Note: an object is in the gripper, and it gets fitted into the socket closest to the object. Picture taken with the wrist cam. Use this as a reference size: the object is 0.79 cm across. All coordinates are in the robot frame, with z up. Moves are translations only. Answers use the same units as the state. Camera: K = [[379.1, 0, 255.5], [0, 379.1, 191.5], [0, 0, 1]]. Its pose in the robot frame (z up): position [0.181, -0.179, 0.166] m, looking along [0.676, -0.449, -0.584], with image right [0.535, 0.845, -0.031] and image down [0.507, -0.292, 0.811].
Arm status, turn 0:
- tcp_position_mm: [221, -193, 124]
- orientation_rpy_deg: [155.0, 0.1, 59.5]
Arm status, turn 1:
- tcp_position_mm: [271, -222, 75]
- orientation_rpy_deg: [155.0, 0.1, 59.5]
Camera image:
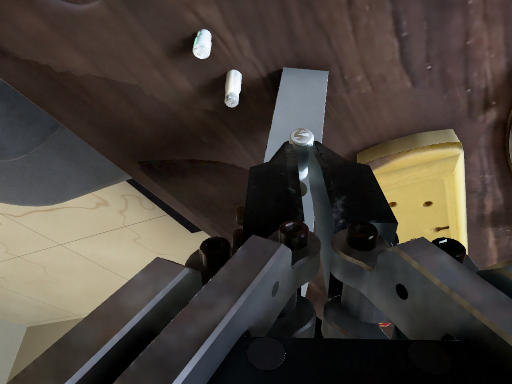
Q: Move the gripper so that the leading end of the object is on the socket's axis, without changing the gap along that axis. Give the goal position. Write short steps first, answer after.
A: Now at [271, -222, 75]
Move by [0, 1, -6]
x: 271 + 0 = 271
y: -222 + 1 = -221
z: 75 - 6 = 69
Answer: [271, -221, 69]
